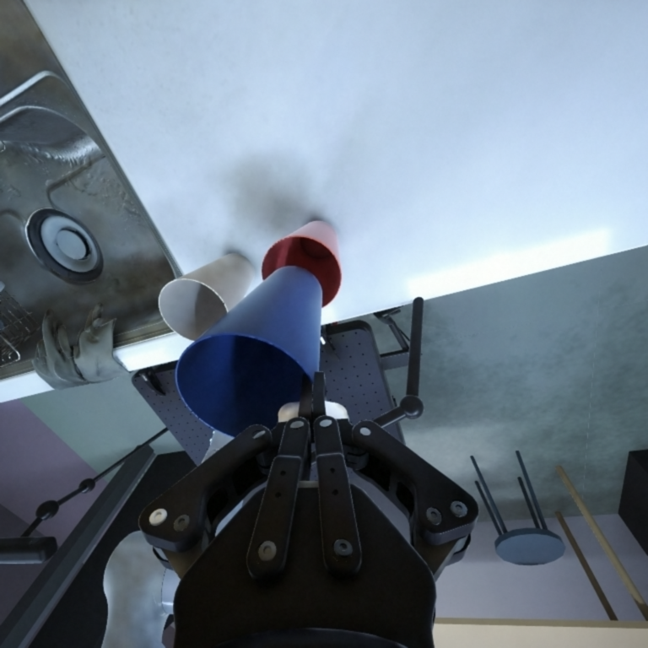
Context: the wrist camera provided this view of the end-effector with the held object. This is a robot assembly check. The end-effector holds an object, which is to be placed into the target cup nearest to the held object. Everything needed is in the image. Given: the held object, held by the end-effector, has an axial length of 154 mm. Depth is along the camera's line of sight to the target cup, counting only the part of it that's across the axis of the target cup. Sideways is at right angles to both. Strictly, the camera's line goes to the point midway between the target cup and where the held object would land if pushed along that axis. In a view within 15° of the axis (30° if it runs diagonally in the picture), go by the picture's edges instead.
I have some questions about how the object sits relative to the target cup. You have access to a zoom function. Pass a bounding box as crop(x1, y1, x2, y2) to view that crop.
crop(150, 200, 420, 470)
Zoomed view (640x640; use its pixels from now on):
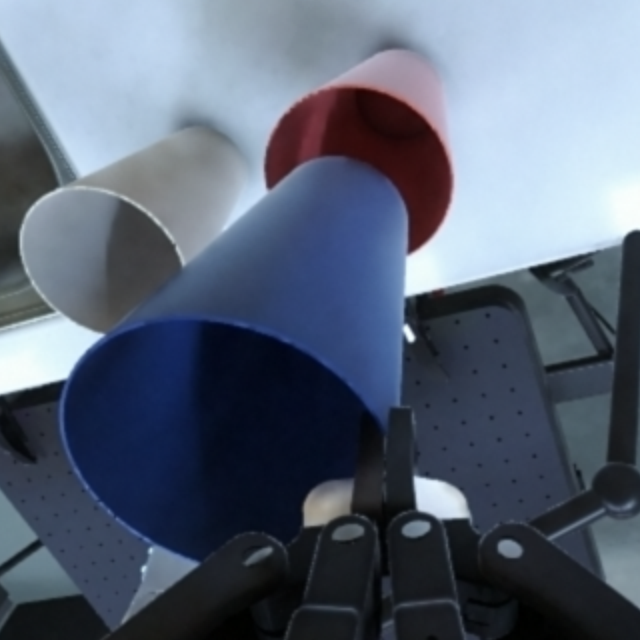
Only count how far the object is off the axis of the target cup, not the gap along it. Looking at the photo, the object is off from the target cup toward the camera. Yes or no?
No
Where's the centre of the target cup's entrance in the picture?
(358, 181)
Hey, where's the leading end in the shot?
(342, 218)
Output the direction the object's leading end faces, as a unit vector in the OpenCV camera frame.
[0.12, -0.51, 0.85]
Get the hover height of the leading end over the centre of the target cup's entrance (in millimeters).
26.1 mm
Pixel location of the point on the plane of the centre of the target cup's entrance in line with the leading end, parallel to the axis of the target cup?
(352, 196)
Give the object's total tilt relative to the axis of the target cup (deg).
0°
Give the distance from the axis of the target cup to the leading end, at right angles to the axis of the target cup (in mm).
8.2 mm
